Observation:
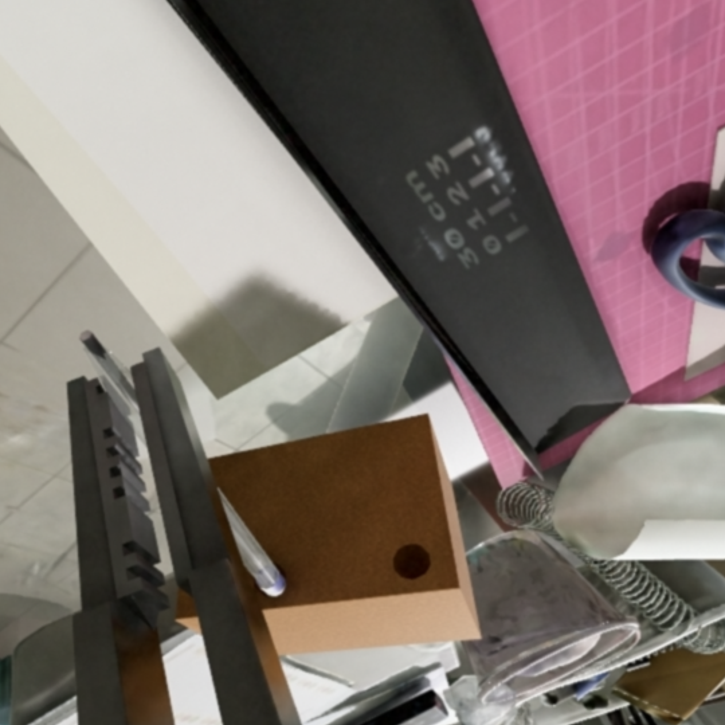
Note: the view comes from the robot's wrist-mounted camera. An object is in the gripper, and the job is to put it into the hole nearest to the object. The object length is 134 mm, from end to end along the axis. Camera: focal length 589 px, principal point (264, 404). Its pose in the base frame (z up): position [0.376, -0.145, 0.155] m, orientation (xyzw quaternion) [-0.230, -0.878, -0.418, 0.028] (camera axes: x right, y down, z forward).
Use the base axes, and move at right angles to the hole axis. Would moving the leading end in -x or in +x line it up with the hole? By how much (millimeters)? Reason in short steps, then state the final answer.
Move right ≈ -3.0 mm, along [-0.97, 0.00, 0.26]
Move down in the image ≈ -3.1 mm, along [0.26, 0.00, 0.97]
x: -3.0 × -0.97 + -3.1 × 0.26 = 2.1 mm
So: 2.1 mm +x
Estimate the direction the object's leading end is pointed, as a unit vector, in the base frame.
[0.12, 0.99, -0.06]
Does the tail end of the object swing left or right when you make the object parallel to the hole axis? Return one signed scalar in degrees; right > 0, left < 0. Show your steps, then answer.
Leading end at (274, 584)
50 mm back along its center line: (231, 530)
If it were straight, that would be at (210, 529)
The difference has a component of 21.5 px right
At about 3.25 px/mm, that's 21.5 / 3.25 = 6.6 mm
Its tail end leans asin(6.6 / 50) = 8° that way, so its leading end points left
So: -8
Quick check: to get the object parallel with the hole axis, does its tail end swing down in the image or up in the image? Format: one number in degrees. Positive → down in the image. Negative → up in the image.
-1
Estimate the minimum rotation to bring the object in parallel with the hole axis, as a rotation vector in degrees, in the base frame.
[3, 0, 7]
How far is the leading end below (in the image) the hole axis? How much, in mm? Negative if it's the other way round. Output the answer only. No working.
3.1
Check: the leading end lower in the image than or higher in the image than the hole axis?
Lower
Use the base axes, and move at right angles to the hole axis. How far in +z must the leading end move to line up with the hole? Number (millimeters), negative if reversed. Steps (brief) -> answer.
Move right ≈ -3.0 mm, along [-0.97, 0.00, 0.26]
Move down in the image ≈ -3.1 mm, along [0.26, 0.00, 0.97]
z: -3.0 × 0.26 + -3.1 × 0.97 = -3.8 mm
So: -3.8
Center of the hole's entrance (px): (269, 579)
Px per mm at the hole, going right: 2.6
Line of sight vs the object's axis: 22 deg
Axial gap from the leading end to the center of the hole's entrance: 2.6 mm
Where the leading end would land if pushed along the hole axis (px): (277, 587)
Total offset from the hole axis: 4.3 mm
